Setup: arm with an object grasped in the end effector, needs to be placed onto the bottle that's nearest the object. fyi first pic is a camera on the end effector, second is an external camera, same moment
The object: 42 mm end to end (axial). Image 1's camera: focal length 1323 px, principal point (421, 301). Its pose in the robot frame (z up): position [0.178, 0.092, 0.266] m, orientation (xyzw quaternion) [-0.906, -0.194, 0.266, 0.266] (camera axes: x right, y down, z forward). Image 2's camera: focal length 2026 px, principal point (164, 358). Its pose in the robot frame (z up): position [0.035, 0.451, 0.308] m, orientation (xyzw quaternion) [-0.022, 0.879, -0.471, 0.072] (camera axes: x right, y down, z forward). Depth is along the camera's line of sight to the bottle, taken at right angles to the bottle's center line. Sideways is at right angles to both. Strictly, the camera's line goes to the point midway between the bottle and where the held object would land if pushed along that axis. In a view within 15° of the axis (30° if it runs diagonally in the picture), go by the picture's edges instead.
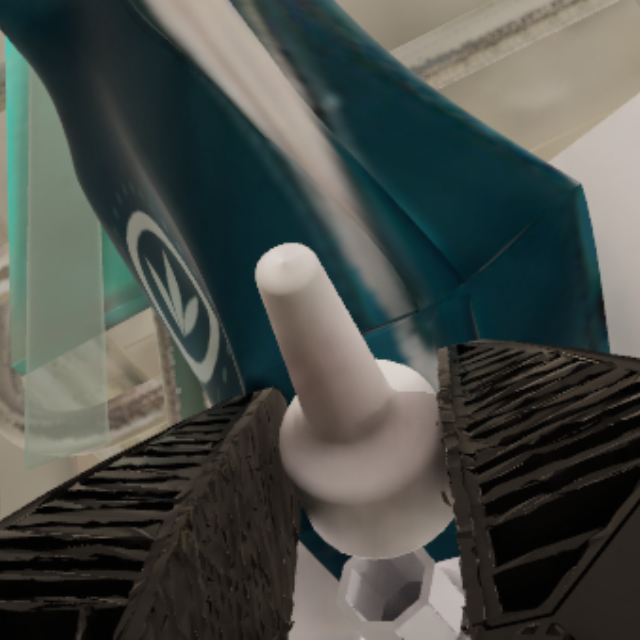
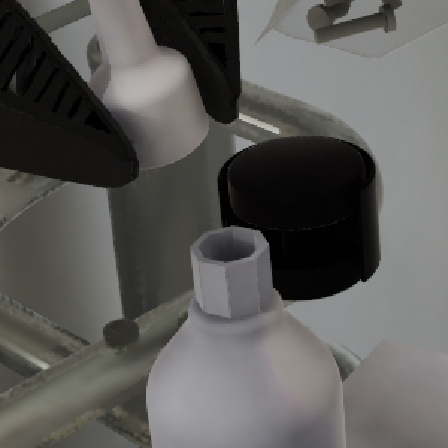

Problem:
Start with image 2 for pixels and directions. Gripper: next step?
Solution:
Tilt the object's back end 9° right and 4° away from the camera, pivoting on its leading end. Shift the object 10.8 mm right and 2.9 mm away from the camera. Then guide it straight on.
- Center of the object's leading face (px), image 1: (387, 489)
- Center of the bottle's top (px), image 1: (385, 583)
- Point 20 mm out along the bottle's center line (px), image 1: (320, 513)
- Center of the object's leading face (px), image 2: (157, 141)
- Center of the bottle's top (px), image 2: (229, 245)
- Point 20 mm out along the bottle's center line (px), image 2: (219, 150)
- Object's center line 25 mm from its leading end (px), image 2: (119, 20)
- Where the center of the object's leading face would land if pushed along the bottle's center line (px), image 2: (172, 260)
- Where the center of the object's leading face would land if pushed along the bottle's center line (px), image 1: (462, 579)
